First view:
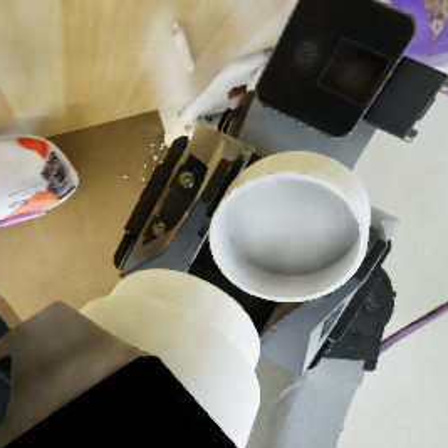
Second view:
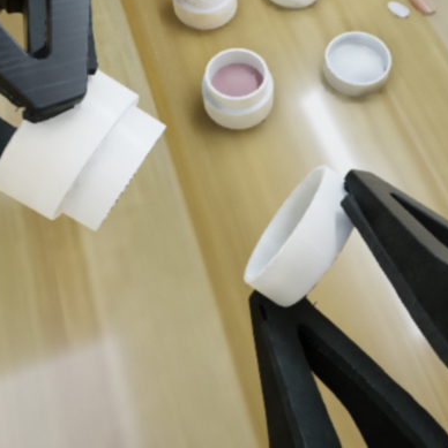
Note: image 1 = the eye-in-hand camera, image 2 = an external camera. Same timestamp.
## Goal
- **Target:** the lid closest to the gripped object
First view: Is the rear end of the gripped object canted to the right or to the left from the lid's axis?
left
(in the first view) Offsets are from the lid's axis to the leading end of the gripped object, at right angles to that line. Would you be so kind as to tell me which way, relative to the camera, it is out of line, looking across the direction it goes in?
Away from the camera
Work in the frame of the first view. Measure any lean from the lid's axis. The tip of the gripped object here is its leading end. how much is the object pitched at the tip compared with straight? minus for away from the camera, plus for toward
+4°
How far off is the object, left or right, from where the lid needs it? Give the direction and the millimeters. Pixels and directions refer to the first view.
12.0 mm left
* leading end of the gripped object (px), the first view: [179, 332]
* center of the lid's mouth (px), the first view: [281, 244]
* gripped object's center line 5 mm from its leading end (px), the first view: [169, 351]
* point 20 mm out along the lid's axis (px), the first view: [263, 298]
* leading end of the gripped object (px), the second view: [132, 177]
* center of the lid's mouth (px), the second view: [284, 221]
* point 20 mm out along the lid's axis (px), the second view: [216, 173]
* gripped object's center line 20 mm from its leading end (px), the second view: [56, 131]
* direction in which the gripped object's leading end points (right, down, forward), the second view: [0.82, 0.55, 0.17]
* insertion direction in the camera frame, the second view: [0.80, 0.59, 0.11]
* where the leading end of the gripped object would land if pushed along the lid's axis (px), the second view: [254, 261]
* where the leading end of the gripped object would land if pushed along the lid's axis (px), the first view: [229, 231]
